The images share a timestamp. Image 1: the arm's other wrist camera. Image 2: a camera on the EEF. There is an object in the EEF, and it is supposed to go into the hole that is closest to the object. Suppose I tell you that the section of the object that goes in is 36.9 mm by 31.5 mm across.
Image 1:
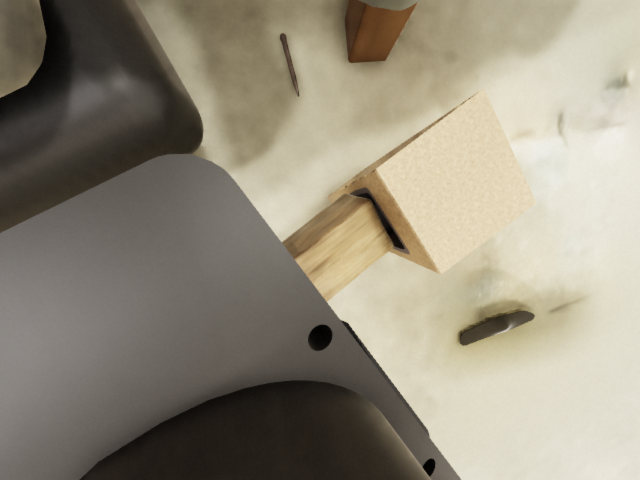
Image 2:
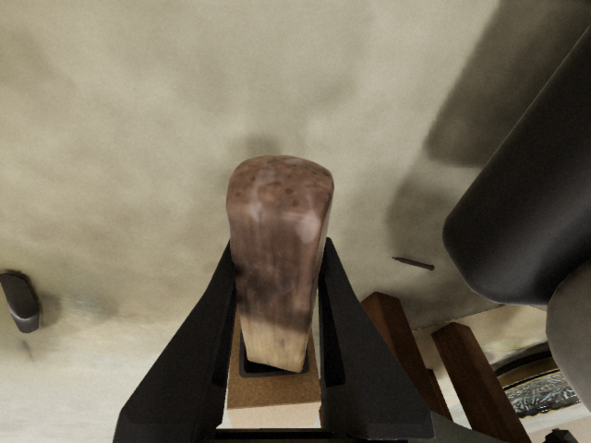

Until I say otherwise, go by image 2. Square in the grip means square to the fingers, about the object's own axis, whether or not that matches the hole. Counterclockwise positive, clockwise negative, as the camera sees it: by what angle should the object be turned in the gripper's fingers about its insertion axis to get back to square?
13.8°
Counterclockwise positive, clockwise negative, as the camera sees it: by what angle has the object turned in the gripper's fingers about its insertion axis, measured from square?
-13.8°
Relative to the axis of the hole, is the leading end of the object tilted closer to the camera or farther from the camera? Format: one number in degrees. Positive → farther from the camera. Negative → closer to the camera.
3.2
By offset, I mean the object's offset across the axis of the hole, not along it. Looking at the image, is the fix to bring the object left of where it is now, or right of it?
The fix is to bring it left.
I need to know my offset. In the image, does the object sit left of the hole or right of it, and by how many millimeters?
Right of it, 3.9 mm
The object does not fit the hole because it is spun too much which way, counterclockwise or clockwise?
clockwise
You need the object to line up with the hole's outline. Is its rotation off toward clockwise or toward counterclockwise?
It's off toward clockwise.
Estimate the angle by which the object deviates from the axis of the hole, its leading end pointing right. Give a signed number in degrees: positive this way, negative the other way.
0.9
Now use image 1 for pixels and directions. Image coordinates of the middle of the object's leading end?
[369, 218]
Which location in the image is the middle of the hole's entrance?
[375, 220]
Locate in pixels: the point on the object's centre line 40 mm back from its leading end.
[318, 258]
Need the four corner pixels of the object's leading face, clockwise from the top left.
[345, 191], [372, 197], [396, 247], [368, 231]
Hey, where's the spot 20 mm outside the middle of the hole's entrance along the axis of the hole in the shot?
[349, 240]
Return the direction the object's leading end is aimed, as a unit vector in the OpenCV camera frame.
[0.78, -0.62, 0.05]
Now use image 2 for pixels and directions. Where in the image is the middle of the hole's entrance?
[273, 345]
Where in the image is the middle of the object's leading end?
[279, 344]
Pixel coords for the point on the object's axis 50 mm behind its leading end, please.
[279, 308]
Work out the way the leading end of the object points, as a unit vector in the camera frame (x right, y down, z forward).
[-0.04, 0.68, 0.73]
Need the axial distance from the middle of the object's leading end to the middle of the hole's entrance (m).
0.0022 m
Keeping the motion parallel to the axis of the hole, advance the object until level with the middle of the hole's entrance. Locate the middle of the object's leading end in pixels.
[279, 345]
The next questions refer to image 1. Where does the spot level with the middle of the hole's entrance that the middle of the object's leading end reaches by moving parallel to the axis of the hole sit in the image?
[372, 215]
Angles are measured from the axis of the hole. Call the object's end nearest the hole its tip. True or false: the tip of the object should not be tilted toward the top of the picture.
True
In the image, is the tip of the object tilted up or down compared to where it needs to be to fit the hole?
up
